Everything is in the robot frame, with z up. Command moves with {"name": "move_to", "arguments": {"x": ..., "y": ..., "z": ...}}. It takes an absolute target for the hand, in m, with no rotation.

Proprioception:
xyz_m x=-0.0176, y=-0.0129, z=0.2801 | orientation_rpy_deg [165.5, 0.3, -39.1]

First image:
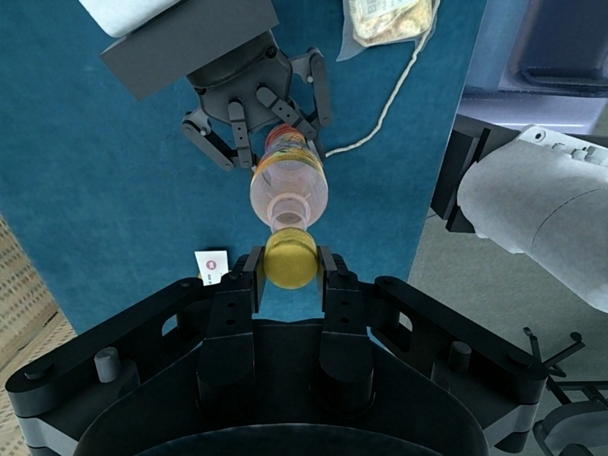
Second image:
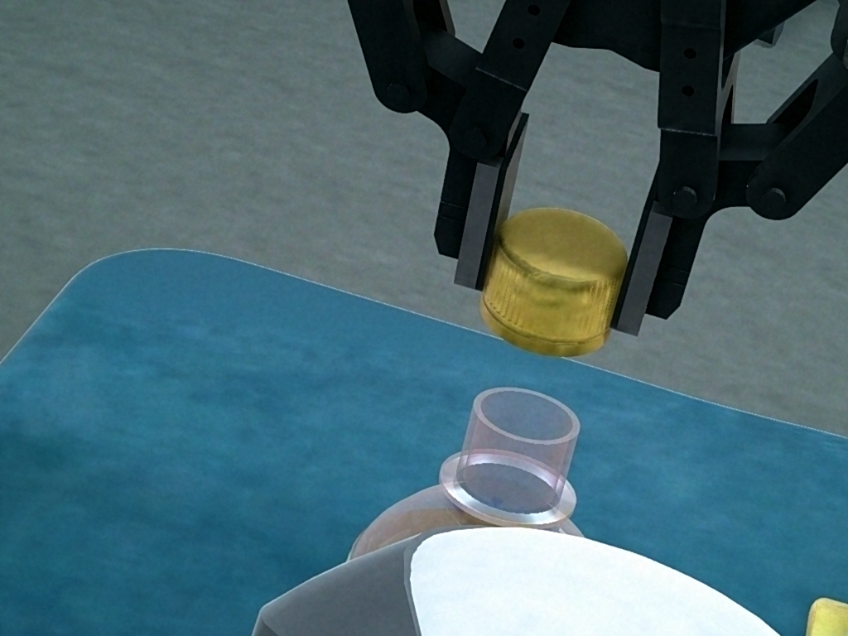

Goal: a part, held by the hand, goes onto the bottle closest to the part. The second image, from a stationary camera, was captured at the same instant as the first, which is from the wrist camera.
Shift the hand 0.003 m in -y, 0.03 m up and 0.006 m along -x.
{"name": "move_to", "arguments": {"x": -0.0236, "y": -0.0159, "z": 0.3101}}

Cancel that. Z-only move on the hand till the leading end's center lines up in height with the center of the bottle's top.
{"name": "move_to", "arguments": {"x": -0.0176, "y": -0.0129, "z": 0.2553}}
